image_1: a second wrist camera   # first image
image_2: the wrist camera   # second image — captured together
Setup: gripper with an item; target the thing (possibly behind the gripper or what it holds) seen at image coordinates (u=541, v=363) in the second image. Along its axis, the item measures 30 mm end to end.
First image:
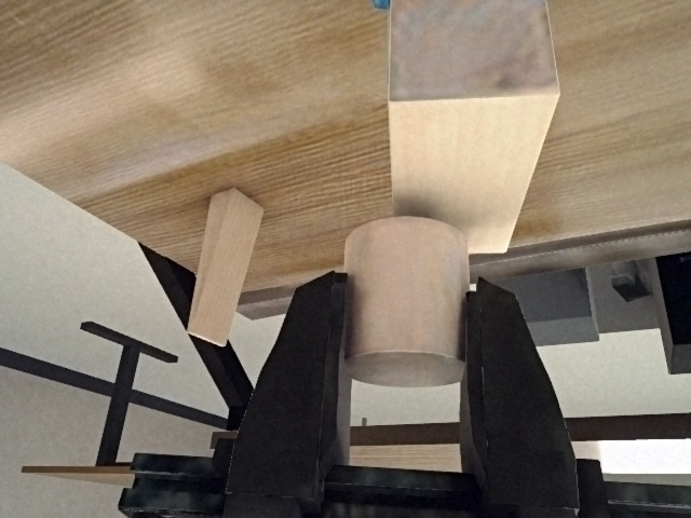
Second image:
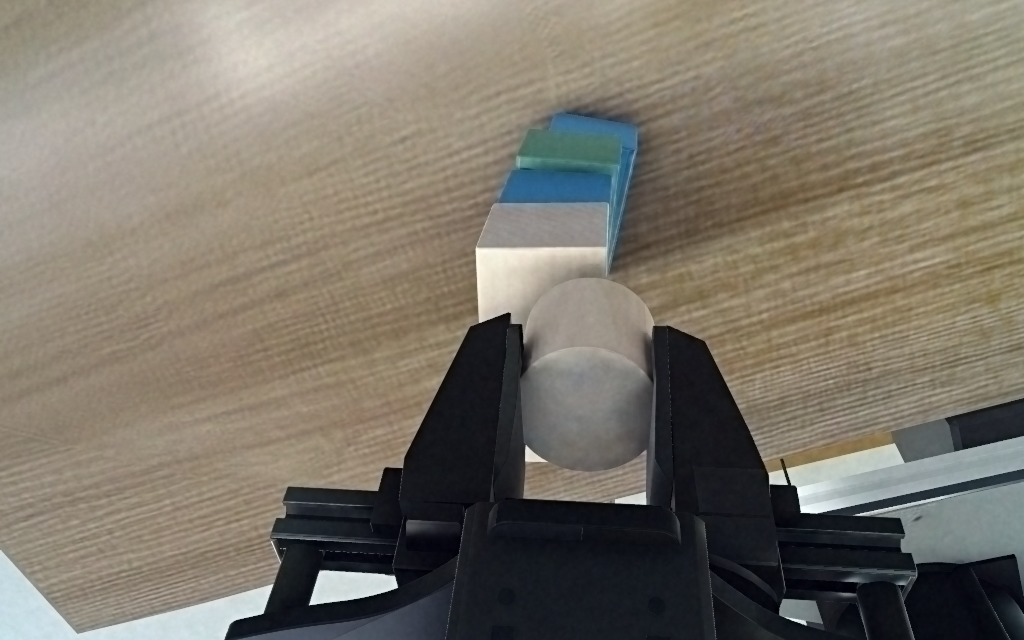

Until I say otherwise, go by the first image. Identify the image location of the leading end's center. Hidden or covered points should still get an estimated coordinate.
(405, 246)
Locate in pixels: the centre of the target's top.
(458, 193)
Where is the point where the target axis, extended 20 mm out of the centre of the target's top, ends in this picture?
(461, 276)
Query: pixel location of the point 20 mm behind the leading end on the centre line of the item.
(405, 327)
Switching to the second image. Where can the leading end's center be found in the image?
(590, 335)
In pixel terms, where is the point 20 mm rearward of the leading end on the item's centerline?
(587, 384)
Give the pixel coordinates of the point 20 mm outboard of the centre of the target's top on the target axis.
(533, 411)
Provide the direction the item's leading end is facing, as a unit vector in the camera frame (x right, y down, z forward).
[0.12, -0.47, 0.87]
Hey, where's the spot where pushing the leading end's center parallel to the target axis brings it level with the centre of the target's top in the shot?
(590, 320)
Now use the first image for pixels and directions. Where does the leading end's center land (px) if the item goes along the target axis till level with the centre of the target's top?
(406, 220)
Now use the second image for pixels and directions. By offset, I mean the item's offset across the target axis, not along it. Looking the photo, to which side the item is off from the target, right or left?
Right
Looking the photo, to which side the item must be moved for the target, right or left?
Left
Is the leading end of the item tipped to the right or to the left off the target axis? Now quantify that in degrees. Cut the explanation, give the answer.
0°
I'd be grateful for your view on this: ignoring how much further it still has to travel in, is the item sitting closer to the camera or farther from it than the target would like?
closer
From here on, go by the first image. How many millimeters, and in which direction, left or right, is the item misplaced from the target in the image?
12 mm, left
